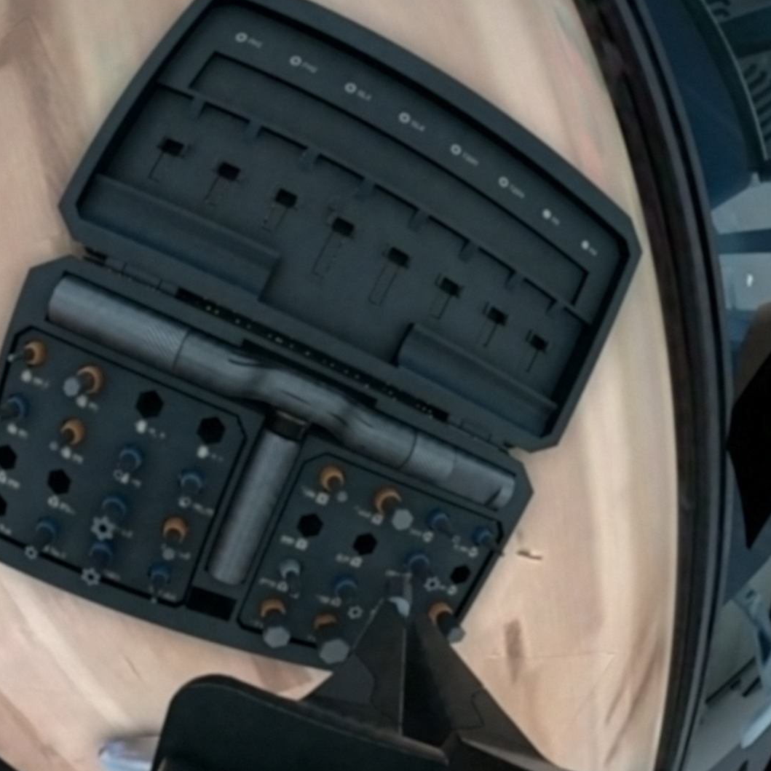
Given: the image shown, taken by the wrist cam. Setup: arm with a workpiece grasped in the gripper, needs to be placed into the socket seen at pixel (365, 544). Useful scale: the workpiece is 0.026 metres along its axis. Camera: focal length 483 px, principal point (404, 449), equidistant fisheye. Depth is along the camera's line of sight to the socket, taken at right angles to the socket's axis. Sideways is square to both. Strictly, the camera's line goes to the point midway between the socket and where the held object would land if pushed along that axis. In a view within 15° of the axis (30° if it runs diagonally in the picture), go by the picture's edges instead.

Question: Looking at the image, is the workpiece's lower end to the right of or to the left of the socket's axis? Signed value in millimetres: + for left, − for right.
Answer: -2
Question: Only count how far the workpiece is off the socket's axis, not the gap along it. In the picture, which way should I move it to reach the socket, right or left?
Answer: left
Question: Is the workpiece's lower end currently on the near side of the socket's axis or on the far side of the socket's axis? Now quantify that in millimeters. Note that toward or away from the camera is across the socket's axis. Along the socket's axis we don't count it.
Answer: 6 mm to the far side
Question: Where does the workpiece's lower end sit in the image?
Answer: (397, 584)
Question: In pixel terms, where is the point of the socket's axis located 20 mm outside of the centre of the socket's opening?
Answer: (384, 577)
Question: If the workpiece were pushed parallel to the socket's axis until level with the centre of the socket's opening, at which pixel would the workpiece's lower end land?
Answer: (380, 555)
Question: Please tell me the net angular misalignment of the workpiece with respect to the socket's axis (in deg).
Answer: 20
